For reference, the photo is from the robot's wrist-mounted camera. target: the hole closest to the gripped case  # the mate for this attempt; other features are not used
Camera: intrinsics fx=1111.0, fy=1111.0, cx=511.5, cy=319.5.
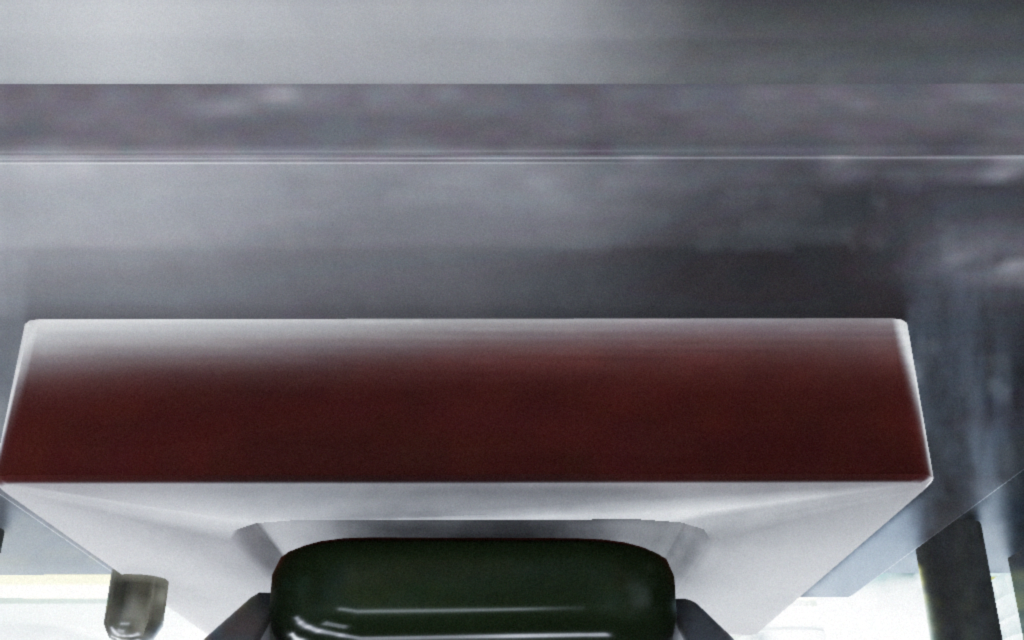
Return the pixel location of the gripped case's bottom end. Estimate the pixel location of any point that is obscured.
(477, 582)
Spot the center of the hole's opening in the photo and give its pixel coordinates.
(475, 580)
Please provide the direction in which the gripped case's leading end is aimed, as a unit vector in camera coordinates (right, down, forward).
[0.00, -0.91, 0.42]
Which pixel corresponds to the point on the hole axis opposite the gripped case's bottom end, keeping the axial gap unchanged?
(475, 594)
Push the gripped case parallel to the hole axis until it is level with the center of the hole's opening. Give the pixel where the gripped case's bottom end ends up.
(477, 567)
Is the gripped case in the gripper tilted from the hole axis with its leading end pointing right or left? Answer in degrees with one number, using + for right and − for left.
0
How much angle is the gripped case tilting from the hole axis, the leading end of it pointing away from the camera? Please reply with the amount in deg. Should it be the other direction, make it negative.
-1
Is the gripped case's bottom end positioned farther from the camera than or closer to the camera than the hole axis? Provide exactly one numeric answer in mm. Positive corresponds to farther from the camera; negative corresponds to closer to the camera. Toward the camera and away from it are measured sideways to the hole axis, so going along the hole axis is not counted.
-6.2
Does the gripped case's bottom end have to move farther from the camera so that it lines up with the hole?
yes
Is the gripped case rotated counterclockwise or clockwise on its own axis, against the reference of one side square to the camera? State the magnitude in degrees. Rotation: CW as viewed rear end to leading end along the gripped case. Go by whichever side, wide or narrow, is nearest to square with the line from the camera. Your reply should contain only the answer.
counterclockwise, 2°
